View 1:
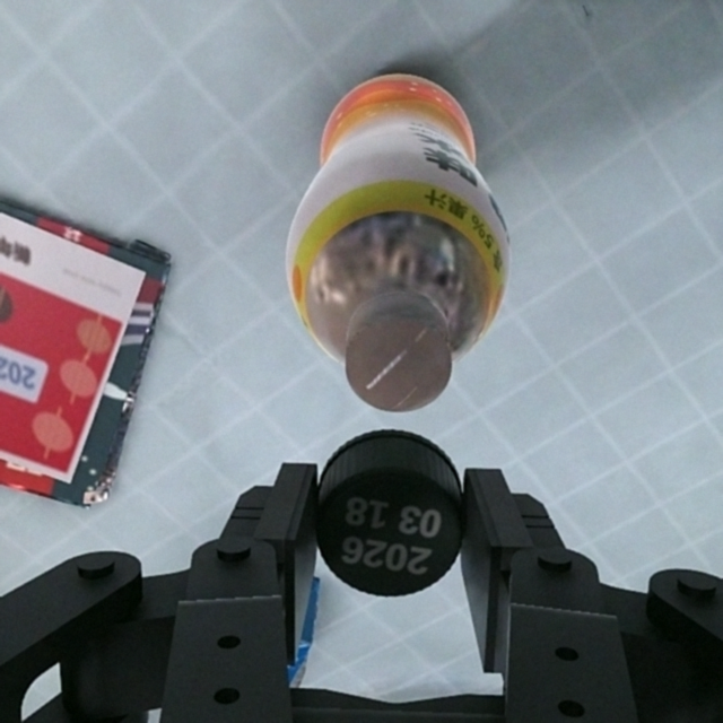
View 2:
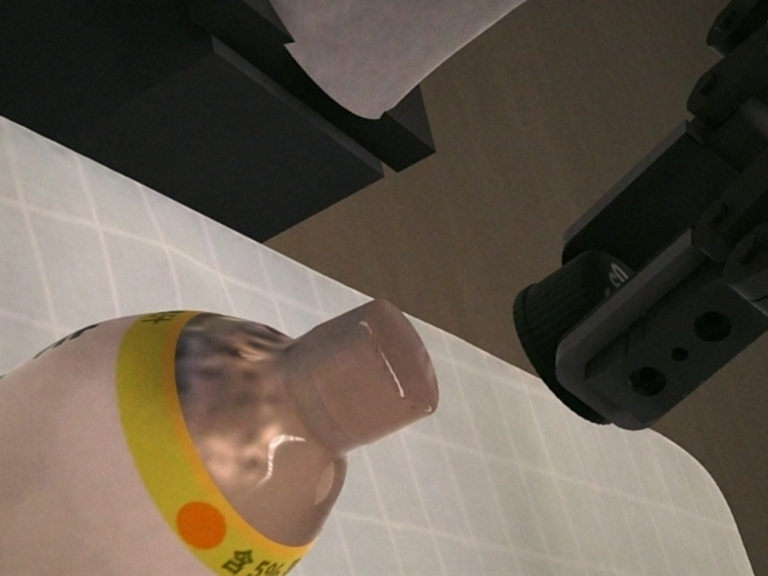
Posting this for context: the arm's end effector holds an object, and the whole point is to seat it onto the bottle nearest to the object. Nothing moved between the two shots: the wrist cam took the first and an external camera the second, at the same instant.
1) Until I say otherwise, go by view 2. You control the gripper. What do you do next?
Tilt the object's tail end 9 degrees down in the image and 6 degrees farther from the camera, pivoting on its leading end. Move the object 13.8 mm up in the image and 6.1 mm closer to the camera. Then slide it straight on.
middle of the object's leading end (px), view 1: (389, 494)
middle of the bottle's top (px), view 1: (398, 367)
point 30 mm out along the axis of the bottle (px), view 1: (399, 443)
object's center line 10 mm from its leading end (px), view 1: (389, 518)
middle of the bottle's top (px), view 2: (403, 356)
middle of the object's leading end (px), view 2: (566, 357)
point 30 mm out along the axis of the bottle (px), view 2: (535, 291)
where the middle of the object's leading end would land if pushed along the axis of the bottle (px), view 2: (445, 415)
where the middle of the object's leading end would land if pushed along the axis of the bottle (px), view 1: (389, 421)
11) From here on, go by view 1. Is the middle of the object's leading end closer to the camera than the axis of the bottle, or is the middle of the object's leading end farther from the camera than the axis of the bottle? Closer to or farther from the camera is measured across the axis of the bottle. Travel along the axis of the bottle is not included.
farther
